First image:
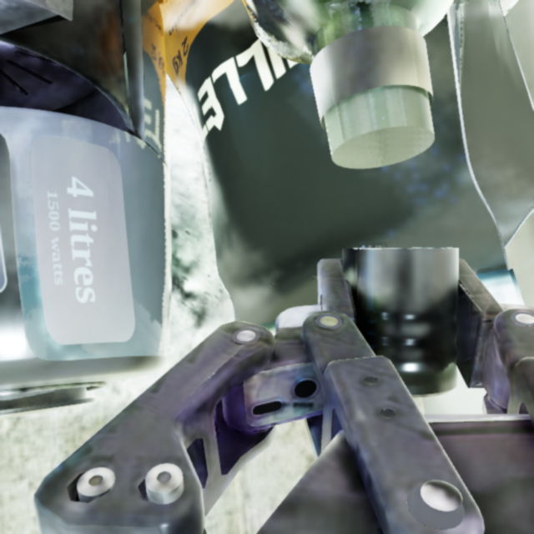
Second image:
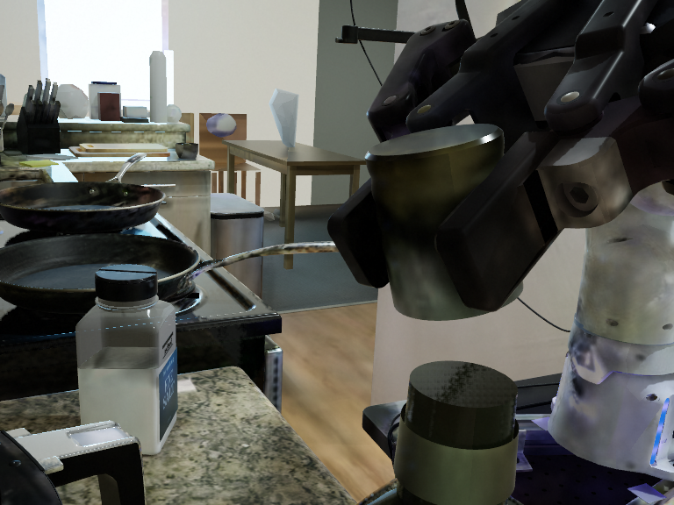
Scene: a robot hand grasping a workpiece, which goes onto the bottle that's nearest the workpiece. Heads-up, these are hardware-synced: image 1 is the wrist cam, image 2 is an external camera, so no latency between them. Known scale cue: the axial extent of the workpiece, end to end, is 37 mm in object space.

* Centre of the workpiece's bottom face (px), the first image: x=399, y=248
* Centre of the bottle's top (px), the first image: x=382, y=149
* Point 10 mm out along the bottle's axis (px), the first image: x=388, y=184
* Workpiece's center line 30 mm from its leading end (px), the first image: x=399, y=356
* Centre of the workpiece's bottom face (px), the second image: x=457, y=292
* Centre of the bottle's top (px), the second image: x=463, y=382
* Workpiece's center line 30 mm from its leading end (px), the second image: x=437, y=170
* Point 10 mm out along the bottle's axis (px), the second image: x=466, y=346
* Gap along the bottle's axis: 26 mm
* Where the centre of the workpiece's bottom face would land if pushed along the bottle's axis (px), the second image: x=447, y=392
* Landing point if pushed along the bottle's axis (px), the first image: x=383, y=159
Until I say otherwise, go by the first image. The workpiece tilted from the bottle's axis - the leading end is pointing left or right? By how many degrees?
Right, 10°
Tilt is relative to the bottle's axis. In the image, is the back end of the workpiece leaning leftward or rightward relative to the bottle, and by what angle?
Leftward, 10°
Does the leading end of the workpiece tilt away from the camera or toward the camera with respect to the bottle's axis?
Toward
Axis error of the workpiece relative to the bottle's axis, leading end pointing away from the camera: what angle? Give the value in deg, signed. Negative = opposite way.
-11
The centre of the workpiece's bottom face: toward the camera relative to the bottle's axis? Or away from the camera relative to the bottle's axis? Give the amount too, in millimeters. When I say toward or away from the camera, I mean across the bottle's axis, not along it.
Away, 8 mm
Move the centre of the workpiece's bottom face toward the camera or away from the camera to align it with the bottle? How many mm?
Toward, 8 mm
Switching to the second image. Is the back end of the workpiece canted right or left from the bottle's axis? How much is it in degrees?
Left, 14°
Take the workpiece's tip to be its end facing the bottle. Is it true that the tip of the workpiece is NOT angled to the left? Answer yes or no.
yes
